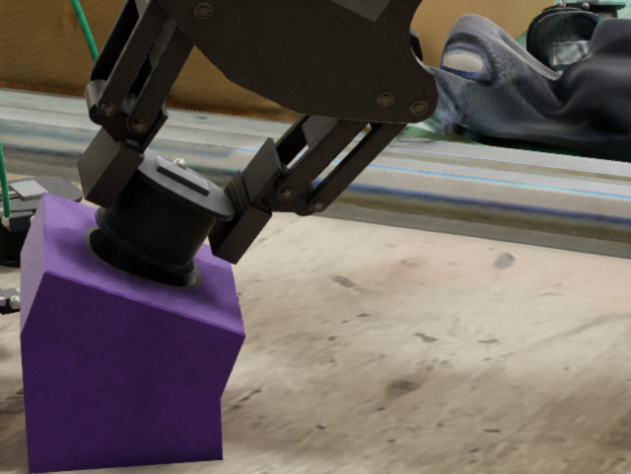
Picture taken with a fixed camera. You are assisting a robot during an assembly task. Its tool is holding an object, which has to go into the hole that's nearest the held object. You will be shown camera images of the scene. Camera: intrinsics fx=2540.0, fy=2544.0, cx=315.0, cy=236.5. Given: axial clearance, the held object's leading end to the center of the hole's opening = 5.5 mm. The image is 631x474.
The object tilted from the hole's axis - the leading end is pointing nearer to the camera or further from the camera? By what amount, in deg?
4.4° nearer
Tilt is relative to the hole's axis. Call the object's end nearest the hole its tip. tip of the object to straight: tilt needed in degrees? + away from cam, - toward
+4.4°
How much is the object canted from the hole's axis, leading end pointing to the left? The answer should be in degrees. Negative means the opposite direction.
8.7
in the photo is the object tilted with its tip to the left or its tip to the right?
left
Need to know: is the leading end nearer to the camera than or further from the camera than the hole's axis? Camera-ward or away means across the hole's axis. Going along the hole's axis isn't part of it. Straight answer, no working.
Nearer
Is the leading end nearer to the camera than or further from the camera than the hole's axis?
Nearer
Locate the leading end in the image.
x=142, y=243
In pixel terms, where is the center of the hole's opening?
x=142, y=257
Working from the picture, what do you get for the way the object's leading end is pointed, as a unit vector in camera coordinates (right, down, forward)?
[-0.50, 0.84, 0.22]
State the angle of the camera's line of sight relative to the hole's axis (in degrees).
70.5
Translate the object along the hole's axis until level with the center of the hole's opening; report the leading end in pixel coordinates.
x=136, y=260
